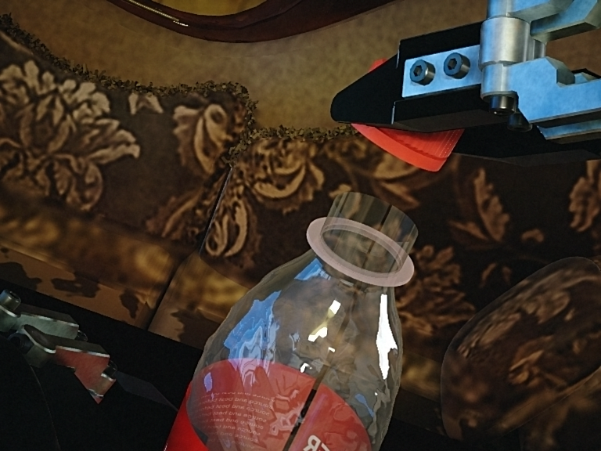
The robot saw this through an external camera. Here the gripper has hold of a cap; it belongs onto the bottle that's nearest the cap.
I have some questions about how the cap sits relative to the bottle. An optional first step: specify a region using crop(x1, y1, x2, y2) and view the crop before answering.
crop(190, 10, 490, 310)
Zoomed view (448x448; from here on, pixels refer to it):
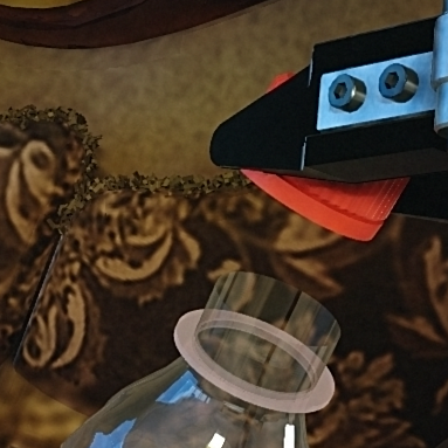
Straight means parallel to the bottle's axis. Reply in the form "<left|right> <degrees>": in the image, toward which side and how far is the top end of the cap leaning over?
right 7
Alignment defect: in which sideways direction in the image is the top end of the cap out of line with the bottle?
Right
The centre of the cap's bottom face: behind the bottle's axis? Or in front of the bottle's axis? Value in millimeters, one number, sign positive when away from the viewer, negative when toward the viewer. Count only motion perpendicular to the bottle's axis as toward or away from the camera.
5.6
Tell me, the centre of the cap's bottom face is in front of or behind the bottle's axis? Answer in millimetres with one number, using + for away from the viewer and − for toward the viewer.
5.6
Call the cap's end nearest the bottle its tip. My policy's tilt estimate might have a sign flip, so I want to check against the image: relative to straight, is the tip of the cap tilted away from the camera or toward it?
The tip is tilted toward the camera.
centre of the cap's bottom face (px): (301, 194)
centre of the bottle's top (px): (256, 354)
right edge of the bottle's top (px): (335, 390)
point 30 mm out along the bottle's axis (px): (318, 219)
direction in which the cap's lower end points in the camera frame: [-0.49, 0.81, 0.32]
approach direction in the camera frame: [-0.35, 0.83, 0.44]
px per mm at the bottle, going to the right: 5.3
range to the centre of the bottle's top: 27.7 cm
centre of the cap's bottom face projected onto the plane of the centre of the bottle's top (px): (239, 333)
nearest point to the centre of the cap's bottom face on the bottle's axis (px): (321, 214)
